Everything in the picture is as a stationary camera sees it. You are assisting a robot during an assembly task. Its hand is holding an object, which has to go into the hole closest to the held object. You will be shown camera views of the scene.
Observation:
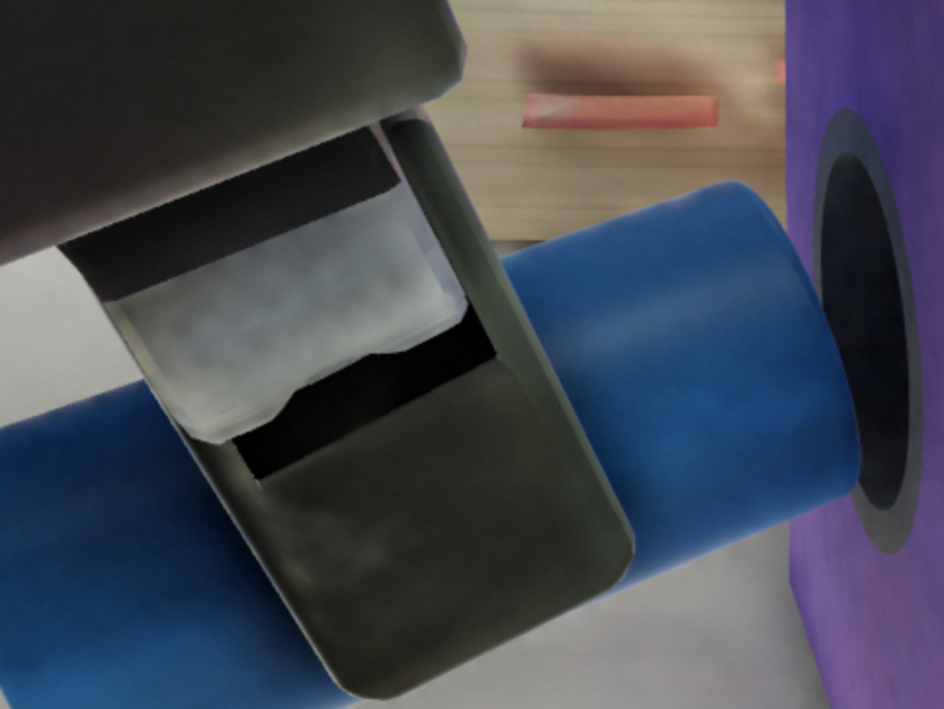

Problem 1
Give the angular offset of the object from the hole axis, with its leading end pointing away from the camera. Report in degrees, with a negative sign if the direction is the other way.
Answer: 2.5
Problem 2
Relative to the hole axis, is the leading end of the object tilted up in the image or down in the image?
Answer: Up
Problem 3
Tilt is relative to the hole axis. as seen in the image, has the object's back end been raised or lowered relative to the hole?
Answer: it's been lowered.
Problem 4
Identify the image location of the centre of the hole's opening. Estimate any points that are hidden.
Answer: (860, 331)
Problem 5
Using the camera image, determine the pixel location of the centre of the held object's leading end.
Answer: (793, 335)
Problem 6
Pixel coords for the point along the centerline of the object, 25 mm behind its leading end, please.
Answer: (511, 442)
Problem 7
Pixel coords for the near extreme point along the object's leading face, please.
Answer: (834, 328)
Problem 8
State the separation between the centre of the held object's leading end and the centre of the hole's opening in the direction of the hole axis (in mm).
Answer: 5.9
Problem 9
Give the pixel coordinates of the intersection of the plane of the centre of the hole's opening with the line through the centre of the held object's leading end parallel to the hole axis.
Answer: (860, 328)
